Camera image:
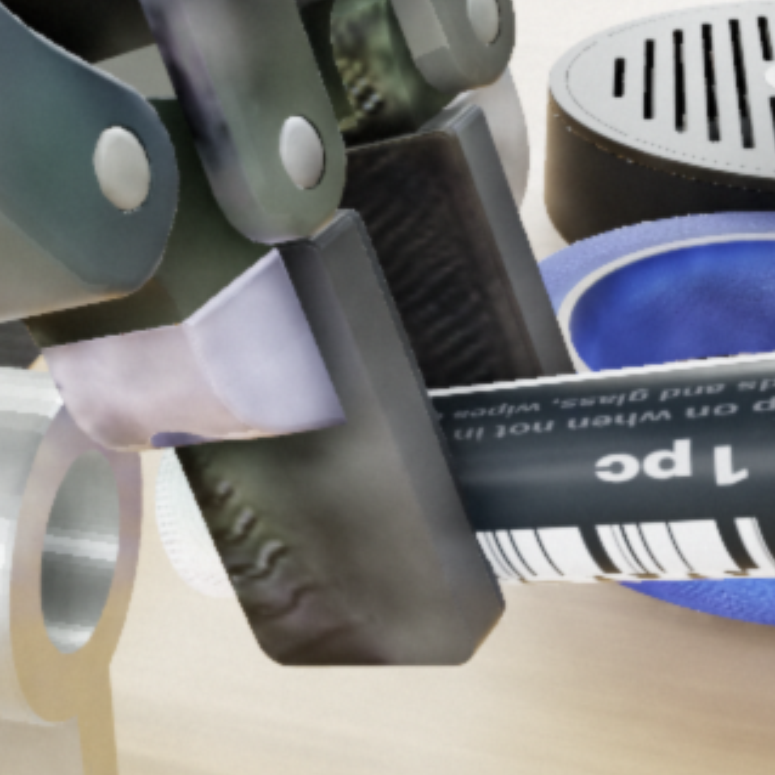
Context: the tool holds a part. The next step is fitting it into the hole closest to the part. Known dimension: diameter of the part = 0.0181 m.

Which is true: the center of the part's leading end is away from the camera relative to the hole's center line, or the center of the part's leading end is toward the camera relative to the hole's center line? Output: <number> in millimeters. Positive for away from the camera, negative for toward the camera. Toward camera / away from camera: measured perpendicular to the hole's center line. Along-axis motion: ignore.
4

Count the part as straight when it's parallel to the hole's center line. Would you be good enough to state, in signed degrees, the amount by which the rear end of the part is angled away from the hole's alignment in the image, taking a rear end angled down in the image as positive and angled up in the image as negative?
-8°

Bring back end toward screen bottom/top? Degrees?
Toward screen bottom, 8°

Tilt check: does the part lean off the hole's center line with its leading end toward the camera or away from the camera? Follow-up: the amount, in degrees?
Away, 24°

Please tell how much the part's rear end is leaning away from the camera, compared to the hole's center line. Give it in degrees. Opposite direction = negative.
-24

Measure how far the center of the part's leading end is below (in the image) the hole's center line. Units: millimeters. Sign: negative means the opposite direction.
-6

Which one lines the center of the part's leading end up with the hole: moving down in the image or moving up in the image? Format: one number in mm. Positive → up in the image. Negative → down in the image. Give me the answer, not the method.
-6

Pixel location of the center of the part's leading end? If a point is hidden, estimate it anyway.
(215, 504)

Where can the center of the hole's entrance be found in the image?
(81, 551)

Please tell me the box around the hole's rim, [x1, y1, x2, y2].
[40, 450, 119, 653]

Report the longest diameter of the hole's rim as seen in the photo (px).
205 px

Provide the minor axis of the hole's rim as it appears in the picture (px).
74 px

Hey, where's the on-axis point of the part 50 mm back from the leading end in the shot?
(701, 469)

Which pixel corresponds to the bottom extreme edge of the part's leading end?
(213, 597)

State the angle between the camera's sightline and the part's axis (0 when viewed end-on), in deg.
50°

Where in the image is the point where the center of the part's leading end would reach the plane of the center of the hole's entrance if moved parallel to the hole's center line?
(104, 490)

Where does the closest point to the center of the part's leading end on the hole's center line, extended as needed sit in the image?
(194, 567)

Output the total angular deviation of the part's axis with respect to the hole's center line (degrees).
25°

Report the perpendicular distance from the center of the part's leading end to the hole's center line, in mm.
7 mm
